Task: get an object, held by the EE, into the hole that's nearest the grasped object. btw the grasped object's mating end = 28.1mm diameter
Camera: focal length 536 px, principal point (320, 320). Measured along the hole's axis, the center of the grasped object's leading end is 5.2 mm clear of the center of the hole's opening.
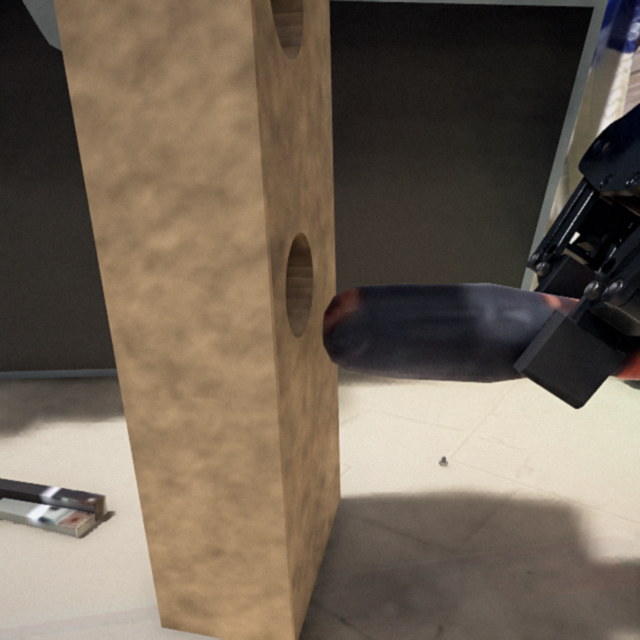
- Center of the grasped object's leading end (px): (322, 329)
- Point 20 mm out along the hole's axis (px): (371, 287)
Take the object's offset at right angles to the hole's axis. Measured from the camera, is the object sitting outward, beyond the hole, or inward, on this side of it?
Outward
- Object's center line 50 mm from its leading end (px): (497, 333)
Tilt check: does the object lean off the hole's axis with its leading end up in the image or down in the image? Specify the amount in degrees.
Down, 1 degree
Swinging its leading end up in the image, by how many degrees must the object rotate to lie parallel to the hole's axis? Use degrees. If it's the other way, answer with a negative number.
1
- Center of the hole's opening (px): (300, 285)
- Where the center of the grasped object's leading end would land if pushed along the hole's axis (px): (305, 328)
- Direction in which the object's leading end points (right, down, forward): [-0.99, -0.02, 0.10]
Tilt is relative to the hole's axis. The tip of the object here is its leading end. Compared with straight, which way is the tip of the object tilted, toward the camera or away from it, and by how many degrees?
Toward the camera, 7°
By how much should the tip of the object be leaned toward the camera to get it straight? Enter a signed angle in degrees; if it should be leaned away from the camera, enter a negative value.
-7°
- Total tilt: 7 degrees
